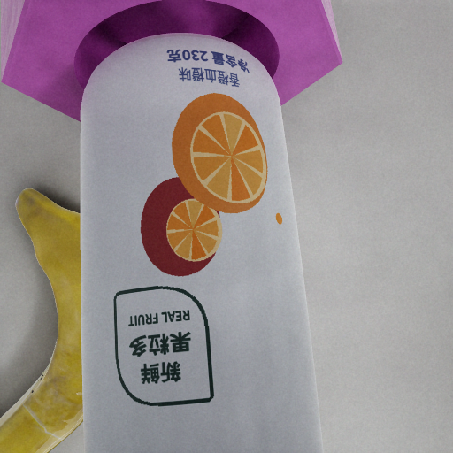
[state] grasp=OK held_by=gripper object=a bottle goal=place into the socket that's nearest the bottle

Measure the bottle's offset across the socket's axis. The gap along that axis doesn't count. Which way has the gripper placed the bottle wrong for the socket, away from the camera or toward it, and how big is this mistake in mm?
Away from the camera, 2.8 mm.

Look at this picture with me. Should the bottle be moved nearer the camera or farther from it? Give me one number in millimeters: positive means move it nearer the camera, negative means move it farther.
+2.8 mm

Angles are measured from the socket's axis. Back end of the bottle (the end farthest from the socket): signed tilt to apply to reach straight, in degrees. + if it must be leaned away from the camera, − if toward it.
2°

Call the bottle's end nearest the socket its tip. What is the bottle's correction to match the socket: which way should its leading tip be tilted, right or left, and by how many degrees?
Left, 2 degrees

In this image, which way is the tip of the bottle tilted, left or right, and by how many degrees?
Right, 2 degrees
